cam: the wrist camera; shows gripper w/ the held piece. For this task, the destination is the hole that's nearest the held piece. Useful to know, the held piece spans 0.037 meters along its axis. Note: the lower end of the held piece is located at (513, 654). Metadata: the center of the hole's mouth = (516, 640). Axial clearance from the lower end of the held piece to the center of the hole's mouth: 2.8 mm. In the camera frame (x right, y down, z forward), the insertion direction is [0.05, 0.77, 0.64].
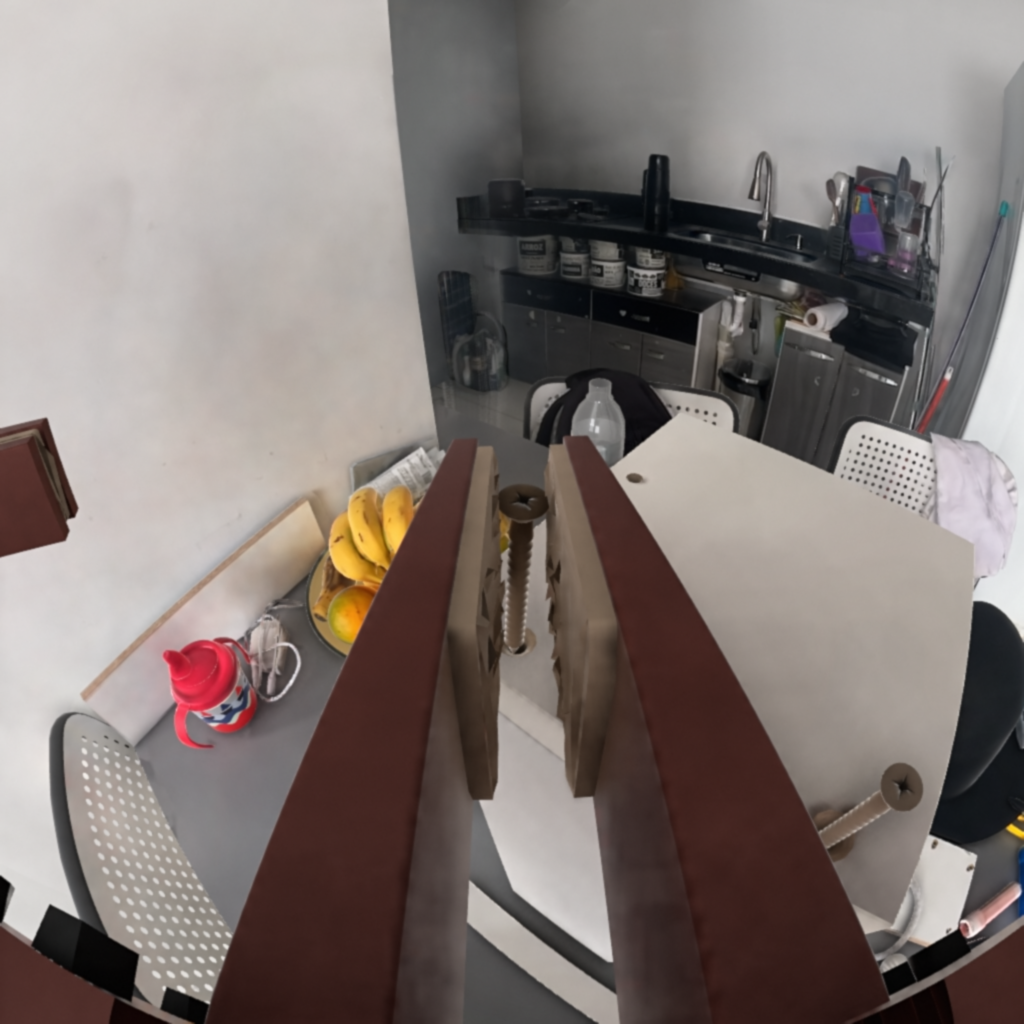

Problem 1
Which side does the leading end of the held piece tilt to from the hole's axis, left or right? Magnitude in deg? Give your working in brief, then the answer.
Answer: Leading end at (513, 654)
30 mm back along its center line: (521, 535)
If it were straight, that would be at (502, 534)
The difference has a component of 18.0 px right
At about 7.06 px/mm, that's 18.0 / 7.06 = 2.5 mm
Its back end leans asin(2.5 / 30) = 5° that way, so its leading end points left
Answer: 5° left
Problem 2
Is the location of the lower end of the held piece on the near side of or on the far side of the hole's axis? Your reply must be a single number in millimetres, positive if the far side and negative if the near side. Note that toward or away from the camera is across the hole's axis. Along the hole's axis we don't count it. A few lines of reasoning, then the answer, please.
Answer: Leading end at (513, 654), hole at (516, 640)
Gap along the axis ≈ 2.8 mm
Pushed straight in, it lands at (513, 663)
Its miss has a component of 21.7 px to the near side
Scale that way ≈ 4.24 px/mm
Offset = 21.7 / 4.24 = 5.1 mm
Answer: -5.1
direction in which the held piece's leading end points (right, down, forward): [-0.04, 0.77, 0.64]
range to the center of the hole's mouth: 10.0 cm
